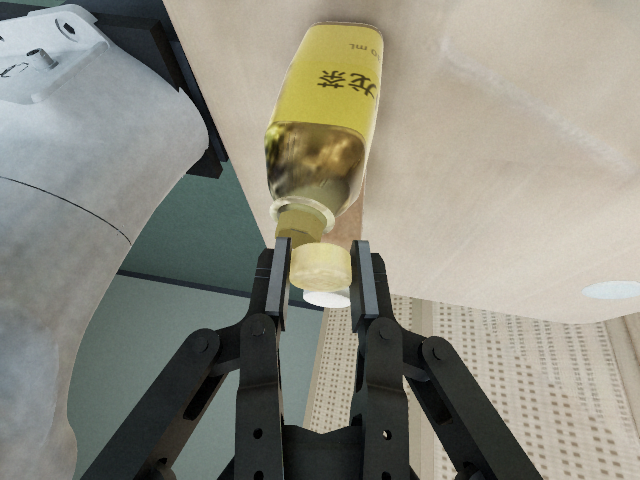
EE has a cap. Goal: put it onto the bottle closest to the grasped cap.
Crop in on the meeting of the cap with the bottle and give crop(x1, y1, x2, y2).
crop(240, 140, 430, 330)
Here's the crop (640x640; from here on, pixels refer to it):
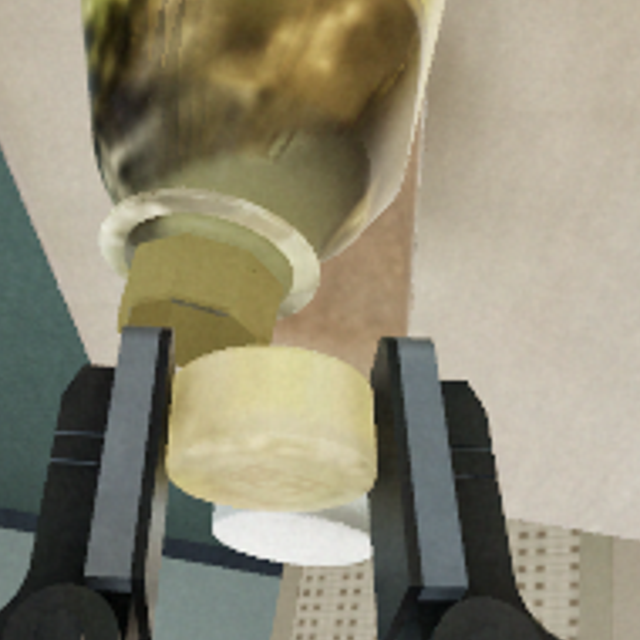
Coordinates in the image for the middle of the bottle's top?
[191, 336]
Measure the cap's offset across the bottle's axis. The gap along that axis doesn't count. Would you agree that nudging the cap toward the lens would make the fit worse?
Yes
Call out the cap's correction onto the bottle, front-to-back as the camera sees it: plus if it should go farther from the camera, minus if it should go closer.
+2 mm
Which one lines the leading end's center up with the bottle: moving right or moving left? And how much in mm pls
13 mm left
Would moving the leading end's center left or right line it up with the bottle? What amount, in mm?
13 mm left
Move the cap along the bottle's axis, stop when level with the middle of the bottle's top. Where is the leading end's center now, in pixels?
[279, 350]
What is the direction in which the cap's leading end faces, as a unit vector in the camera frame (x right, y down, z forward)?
[0.04, -0.87, 0.49]
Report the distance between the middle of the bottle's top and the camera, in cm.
14.0 cm
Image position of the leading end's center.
[270, 390]
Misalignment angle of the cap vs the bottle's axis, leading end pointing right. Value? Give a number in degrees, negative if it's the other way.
-9
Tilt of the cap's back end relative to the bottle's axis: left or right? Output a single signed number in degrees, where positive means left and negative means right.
-9
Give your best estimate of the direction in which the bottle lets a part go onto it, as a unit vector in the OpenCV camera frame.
[0.19, -0.86, 0.47]
